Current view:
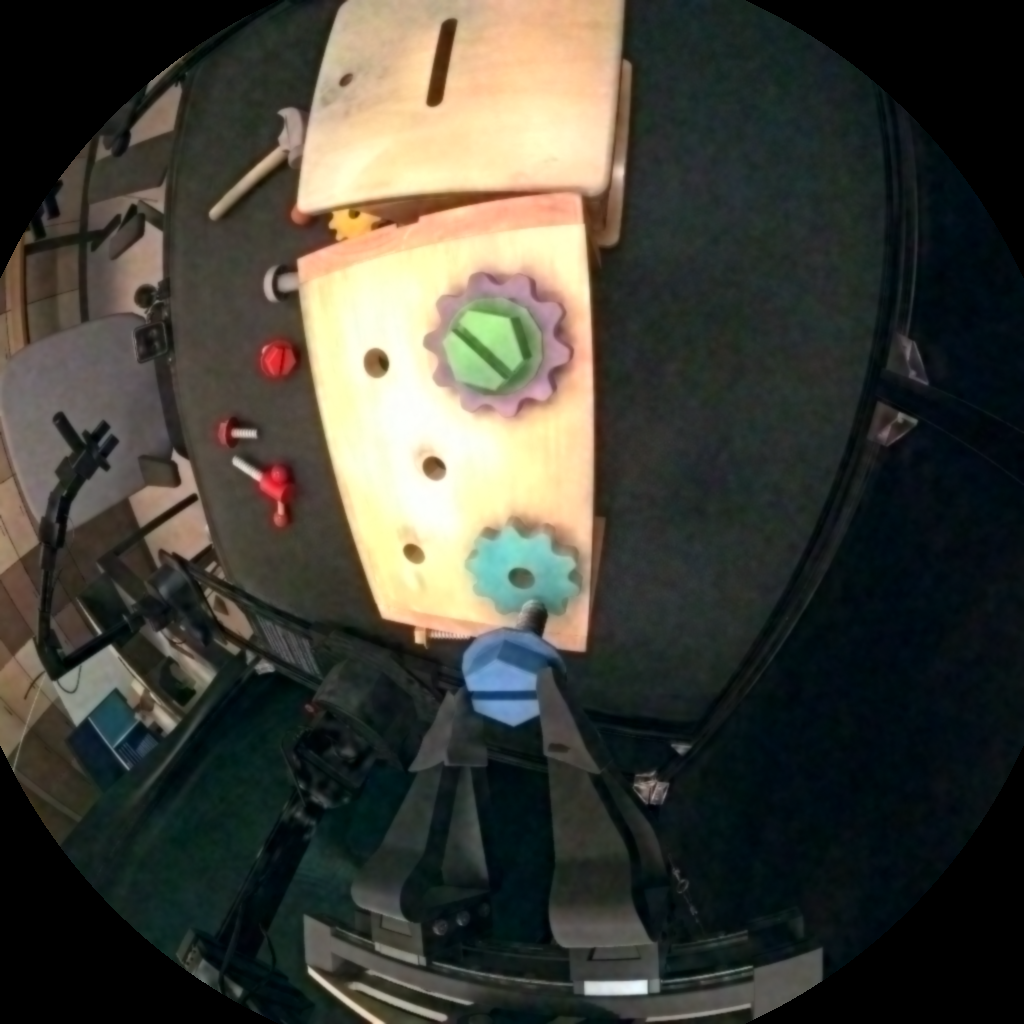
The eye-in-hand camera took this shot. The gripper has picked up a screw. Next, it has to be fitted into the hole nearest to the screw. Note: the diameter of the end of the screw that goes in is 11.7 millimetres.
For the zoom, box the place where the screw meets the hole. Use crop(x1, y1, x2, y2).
crop(470, 540, 670, 740)
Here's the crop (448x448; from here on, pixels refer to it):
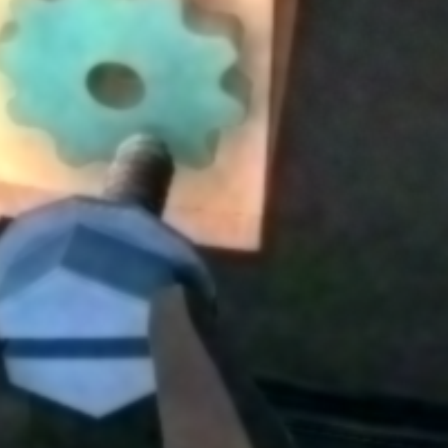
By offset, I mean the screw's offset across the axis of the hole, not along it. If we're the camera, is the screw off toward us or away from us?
away from us
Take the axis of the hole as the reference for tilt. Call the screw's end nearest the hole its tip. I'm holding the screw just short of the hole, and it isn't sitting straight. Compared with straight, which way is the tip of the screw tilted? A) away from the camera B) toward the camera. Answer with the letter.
A
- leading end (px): [144, 156]
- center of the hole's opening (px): [115, 87]
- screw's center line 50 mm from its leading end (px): [89, 310]
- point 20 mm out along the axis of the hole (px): [87, 154]
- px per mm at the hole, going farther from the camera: 3.8
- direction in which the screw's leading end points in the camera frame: [0.21, -0.22, 0.95]
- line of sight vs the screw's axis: 28.5 deg
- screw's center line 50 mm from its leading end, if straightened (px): [71, 368]
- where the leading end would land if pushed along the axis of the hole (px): [154, 126]
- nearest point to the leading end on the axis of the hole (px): [103, 116]
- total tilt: 16.5 deg
